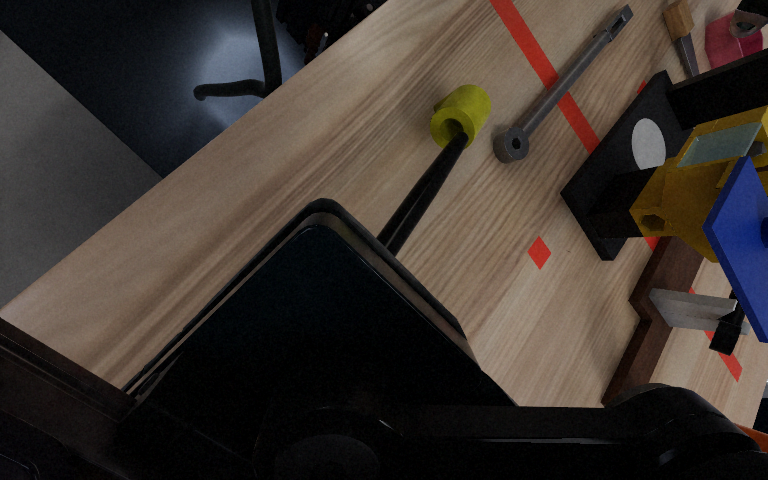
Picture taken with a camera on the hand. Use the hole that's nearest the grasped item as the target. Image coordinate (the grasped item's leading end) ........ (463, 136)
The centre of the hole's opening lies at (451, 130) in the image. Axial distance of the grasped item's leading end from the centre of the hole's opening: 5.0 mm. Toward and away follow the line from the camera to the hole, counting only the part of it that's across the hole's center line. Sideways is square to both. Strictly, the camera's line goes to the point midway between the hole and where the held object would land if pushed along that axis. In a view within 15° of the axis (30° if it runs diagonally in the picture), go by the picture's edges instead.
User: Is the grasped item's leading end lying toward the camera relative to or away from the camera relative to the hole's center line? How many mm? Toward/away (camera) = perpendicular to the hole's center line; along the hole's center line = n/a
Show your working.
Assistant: Leading end at (463, 136), hole at (451, 130)
Gap along the axis ≈ 5.0 mm
Pushed straight in, it lands at (466, 131)
Its miss has a component of 7.3 px toward the camera
Scale that way ≈ 1.62 px/mm
Offset = 7.3 / 1.62 = 4.5 mm
Answer: 4.5 mm toward
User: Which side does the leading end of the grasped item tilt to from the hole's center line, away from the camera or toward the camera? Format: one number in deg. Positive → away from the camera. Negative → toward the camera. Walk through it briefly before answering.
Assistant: If it were straight, the grasped item would be seen about 33° from end-on
It's seen about 38° from end-on
Its rear end leans 38 - 33 = 5° away from the camera, so its leading end points toward the camera
Answer: -5
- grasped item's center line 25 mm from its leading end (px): (444, 163)
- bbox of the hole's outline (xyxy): [439, 118, 463, 142]
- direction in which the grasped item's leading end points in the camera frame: [0.50, -0.71, 0.50]
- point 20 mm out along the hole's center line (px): (438, 148)
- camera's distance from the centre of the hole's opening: 20.0 cm
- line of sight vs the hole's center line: 33 degrees
